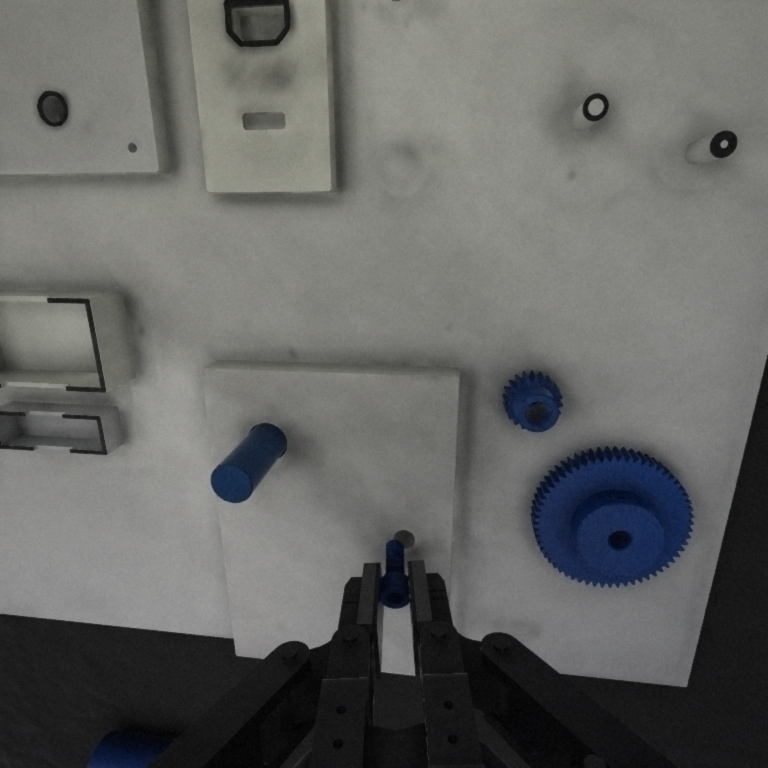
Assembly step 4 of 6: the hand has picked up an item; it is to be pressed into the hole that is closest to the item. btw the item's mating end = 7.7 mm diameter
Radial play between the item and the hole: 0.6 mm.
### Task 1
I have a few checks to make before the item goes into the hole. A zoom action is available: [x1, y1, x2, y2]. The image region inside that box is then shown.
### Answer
[340, 510, 440, 610]
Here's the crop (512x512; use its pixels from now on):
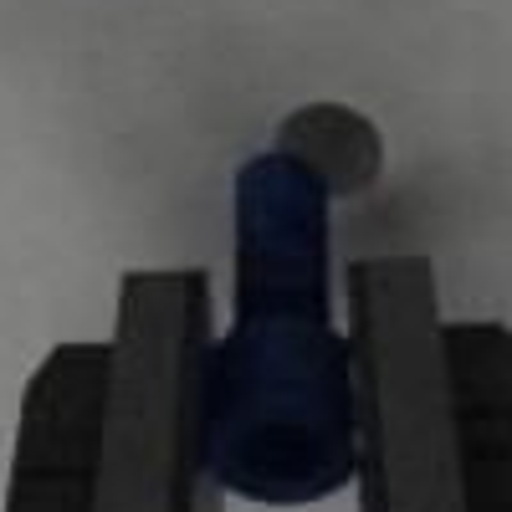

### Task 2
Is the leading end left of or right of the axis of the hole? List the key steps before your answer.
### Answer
Leading end at (281, 183), hole at (328, 152)
Gap along the axis ≈ 1.3 mm
Pushed straight in, it lands at (282, 174)
Its miss has a component of 41.5 px left
Scale that way ≈ 11.95 px/mm
Offset = 41.5 / 11.95 = 3.5 mm
Answer: Left

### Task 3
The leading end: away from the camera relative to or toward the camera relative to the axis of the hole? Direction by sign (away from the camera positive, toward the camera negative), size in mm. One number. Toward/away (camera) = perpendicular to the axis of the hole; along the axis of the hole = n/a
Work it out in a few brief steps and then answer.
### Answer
Leading end at (281, 183), hole at (328, 152)
Gap along the axis ≈ 1.3 mm
Pushed straight in, it lands at (282, 174)
Its miss has a component of 30.4 px away from the camera
Scale that way ≈ 10.09 px/mm
Offset = 30.4 / 10.09 = 3.0 mm
Answer: 3.0

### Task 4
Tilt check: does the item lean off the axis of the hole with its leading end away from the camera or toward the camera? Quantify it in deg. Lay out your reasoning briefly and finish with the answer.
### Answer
If it were straight, the item would be seen about 36° from end-on
It's seen about 46° from end-on
Its rear end leans 46 - 36 = 10° away from the camera, so its leading end points toward the camera
Answer: Toward, 10 degrees

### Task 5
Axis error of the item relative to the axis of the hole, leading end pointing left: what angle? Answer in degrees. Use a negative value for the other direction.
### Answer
8

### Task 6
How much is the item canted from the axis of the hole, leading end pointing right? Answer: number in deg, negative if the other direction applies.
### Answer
-8
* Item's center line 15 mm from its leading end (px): (282, 328)
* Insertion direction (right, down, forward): [0.13, -0.30, 0.94]
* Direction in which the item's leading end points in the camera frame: [0.02, -0.47, 0.88]
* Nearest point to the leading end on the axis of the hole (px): (327, 161)
